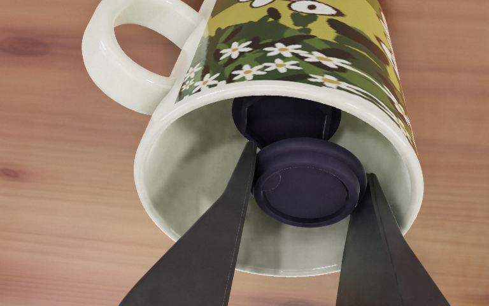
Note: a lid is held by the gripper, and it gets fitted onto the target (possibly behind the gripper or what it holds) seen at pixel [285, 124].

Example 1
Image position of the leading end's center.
(306, 178)
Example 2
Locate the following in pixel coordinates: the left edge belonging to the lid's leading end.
(247, 173)
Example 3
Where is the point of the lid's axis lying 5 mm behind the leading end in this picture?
(305, 191)
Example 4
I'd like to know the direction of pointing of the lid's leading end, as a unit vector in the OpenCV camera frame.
[0.13, -0.73, 0.67]
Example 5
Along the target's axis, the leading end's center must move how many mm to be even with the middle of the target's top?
18.2 mm
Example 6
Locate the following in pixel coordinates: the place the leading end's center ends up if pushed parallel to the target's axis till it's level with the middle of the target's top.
(308, 137)
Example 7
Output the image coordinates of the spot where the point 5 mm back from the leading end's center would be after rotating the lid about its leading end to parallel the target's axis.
(305, 191)
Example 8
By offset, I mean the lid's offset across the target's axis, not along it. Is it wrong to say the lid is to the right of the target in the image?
No
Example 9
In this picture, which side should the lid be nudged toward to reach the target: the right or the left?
It should be nudged toward the left.
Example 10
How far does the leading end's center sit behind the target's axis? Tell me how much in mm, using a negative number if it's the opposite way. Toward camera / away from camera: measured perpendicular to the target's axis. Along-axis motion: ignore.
+4.8
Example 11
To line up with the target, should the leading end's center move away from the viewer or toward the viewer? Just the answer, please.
Toward
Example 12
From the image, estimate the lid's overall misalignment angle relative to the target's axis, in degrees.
2
